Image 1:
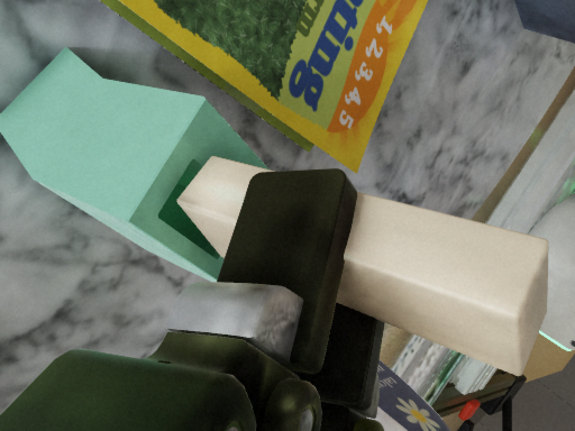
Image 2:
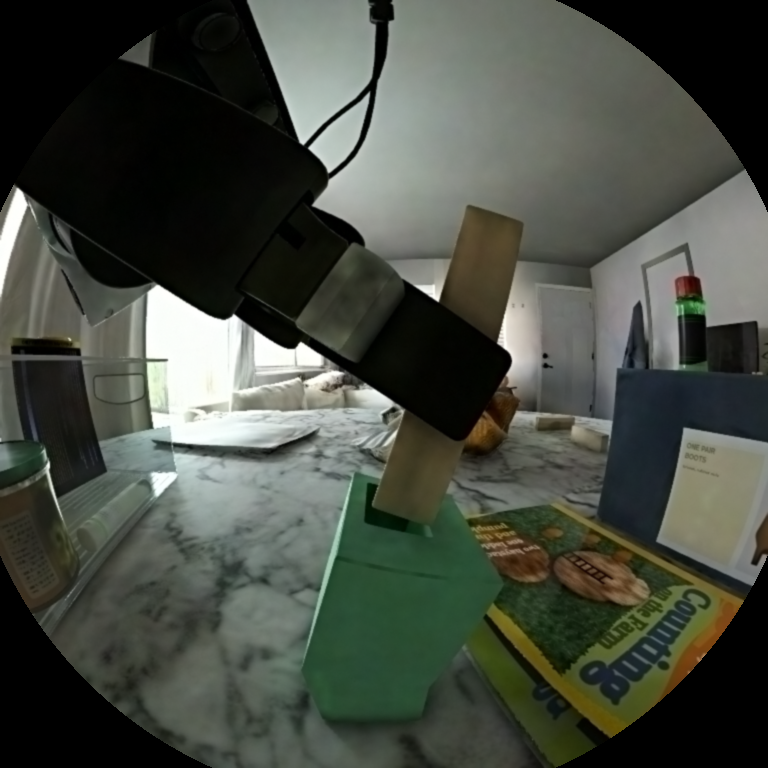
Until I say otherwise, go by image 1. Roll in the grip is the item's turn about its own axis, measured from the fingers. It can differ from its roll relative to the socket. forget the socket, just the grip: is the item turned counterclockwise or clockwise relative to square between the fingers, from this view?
clockwise
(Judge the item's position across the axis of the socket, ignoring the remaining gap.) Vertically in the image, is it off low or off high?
High
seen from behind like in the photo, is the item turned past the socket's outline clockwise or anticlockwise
clockwise
